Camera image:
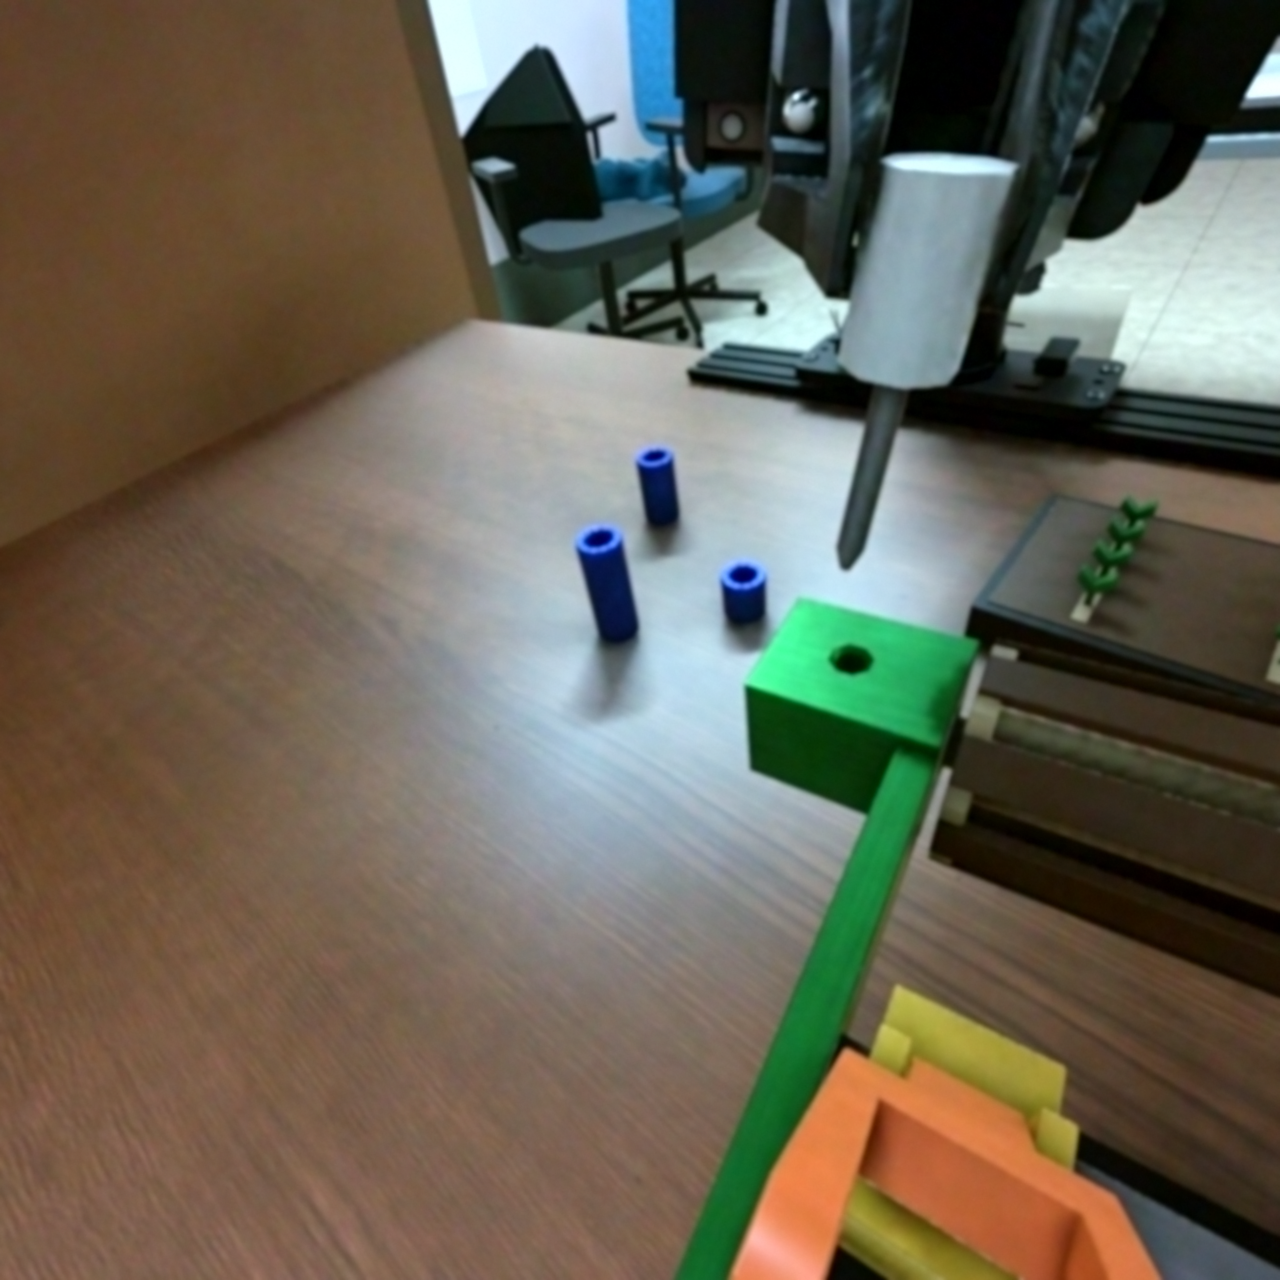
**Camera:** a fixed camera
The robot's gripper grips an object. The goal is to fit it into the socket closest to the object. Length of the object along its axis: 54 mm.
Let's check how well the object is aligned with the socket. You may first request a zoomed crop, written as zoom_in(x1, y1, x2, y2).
zoom_in(640, 410, 1050, 820)
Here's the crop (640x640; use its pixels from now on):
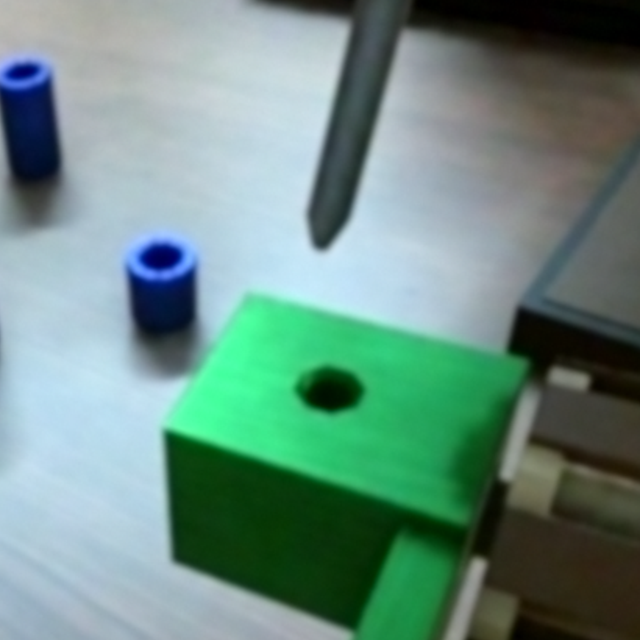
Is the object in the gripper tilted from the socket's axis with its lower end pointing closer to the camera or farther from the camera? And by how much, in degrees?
Closer, 4°
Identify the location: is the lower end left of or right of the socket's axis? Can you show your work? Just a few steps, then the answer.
Lower end at (320, 248), socket at (329, 389)
Gap along the axis ≈ 26.2 mm
Pushed straight in, it lands at (307, 422)
Its miss has a component of 18.8 px left
Scale that way ≈ 8.63 px/mm
Offset = 18.8 / 8.63 = 2.2 mm
=> Left
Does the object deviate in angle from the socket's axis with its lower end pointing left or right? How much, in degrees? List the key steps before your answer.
Lower end at (320, 248)
20 mm back along its center line: (366, 68)
If it were straight, that would be at (332, 73)
The difference has a component of 33.5 px right
At about 11.6 px/mm, that's 33.5 / 11.6 = 2.9 mm
Its tail end leans asin(2.9 / 20) = 8° that way, so its lower end points left
=> Left, 8°
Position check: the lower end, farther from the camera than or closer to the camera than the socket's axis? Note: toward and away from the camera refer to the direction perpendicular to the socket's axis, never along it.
Closer
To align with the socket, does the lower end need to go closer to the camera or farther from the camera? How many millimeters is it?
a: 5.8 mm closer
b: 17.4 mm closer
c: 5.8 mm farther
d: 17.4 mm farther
c
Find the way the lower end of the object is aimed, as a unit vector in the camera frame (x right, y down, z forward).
[-0.01, 0.75, 0.66]
